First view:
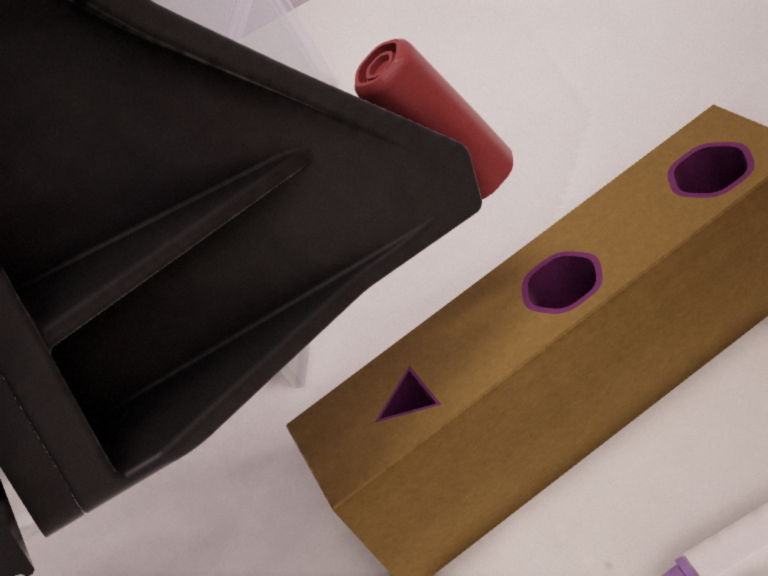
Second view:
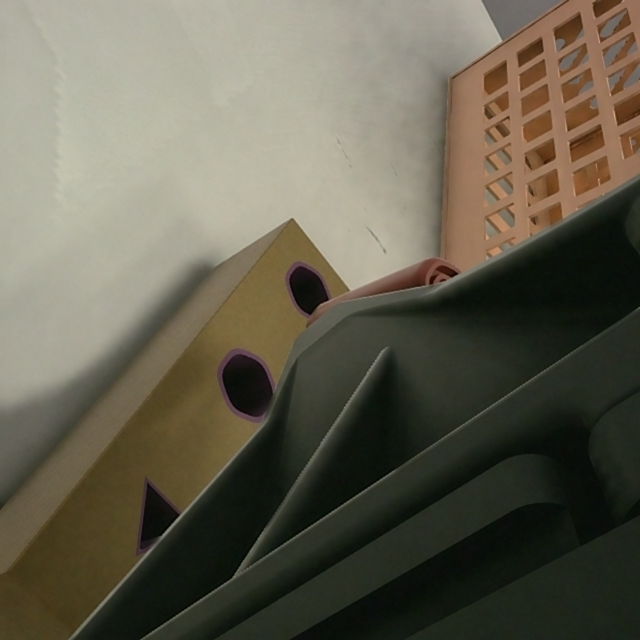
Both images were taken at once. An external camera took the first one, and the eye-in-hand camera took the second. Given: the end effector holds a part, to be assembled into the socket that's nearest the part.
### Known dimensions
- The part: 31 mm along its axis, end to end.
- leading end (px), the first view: [486, 175]
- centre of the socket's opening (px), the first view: [561, 281]
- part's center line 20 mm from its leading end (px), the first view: [417, 104]
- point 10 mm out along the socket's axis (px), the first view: [544, 246]
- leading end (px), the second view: [332, 336]
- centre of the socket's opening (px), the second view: [248, 385]
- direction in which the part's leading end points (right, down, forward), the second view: [-0.58, 0.25, 0.77]
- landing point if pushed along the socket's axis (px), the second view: [233, 383]
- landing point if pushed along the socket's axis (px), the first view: [541, 283]
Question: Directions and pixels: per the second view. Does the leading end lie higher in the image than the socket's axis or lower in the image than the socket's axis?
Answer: higher
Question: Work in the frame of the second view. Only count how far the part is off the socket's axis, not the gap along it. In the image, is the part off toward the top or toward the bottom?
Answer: Top
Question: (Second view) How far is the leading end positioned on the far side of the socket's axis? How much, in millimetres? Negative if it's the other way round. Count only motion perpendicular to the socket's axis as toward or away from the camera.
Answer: -3.9
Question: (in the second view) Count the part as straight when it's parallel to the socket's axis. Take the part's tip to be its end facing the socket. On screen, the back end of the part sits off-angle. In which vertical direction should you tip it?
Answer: Up
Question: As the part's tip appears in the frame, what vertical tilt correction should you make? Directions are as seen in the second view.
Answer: Tip tilted down
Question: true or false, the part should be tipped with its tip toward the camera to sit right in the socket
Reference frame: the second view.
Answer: true
